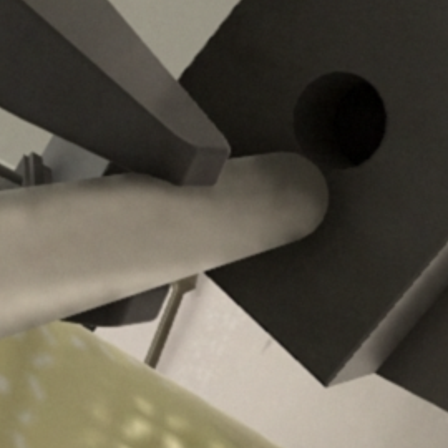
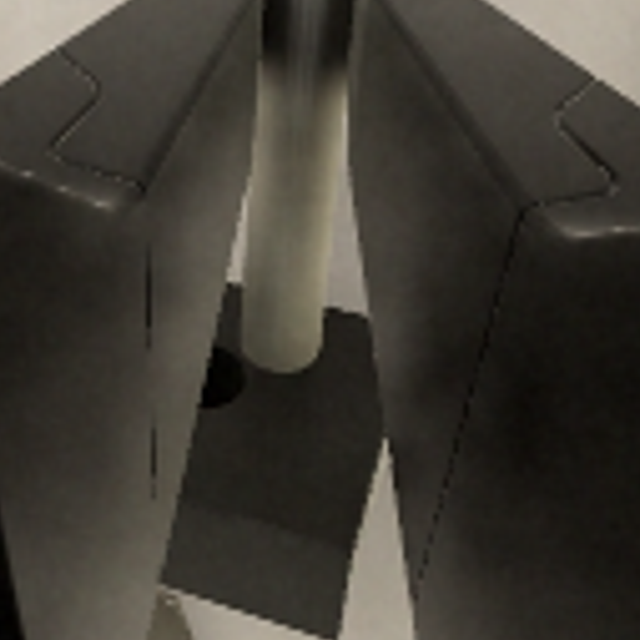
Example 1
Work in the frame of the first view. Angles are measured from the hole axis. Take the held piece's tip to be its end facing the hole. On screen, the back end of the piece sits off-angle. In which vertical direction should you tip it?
Up

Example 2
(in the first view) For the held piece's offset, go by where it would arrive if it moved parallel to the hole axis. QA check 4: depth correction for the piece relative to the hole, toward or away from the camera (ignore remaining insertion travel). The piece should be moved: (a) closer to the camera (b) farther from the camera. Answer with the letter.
a

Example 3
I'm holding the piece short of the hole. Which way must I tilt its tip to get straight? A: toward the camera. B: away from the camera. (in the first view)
A

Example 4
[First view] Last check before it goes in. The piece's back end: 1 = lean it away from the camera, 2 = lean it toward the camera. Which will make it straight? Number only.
1

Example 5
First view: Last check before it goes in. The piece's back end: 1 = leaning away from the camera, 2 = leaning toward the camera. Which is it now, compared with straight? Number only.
2

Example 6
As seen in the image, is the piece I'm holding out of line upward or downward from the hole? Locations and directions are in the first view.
downward
